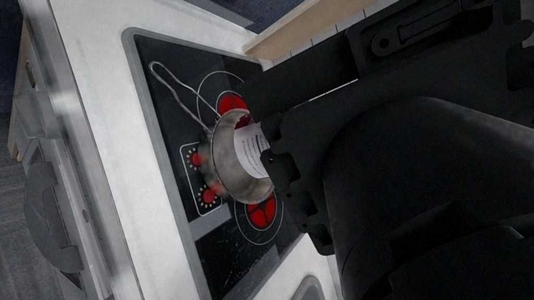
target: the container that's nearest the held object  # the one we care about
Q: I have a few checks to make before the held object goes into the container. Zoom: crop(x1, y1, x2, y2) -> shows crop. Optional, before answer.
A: crop(160, 50, 340, 230)
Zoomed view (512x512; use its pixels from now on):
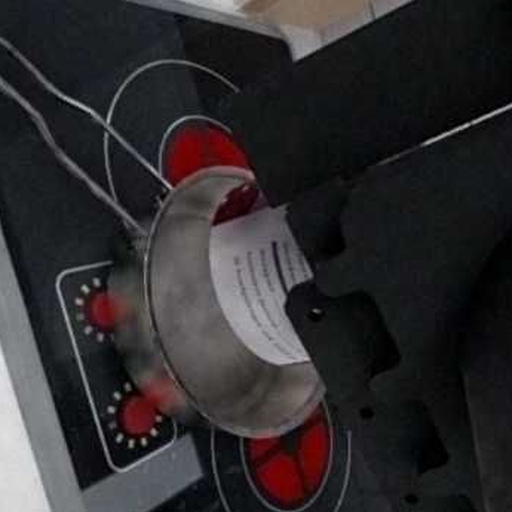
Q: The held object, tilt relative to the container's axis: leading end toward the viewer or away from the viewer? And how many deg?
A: Toward, 1°
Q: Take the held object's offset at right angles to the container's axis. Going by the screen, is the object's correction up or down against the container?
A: The correction is down on the screen.
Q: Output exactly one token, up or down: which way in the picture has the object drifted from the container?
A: up
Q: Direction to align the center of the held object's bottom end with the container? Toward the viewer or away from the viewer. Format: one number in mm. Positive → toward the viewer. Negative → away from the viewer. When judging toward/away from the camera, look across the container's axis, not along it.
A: -4.6
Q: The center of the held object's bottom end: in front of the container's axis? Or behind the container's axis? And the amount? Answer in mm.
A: In front, 4.6 mm
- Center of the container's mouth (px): (258, 297)
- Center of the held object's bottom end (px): (277, 271)
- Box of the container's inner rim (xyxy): [151, 171, 334, 430]
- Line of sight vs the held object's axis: 52°
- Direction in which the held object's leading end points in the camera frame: [-0.79, 0.19, 0.58]
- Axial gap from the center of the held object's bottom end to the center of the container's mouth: 15.3 mm
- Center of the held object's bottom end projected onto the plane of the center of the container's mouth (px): (245, 280)
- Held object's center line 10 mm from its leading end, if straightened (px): (300, 265)
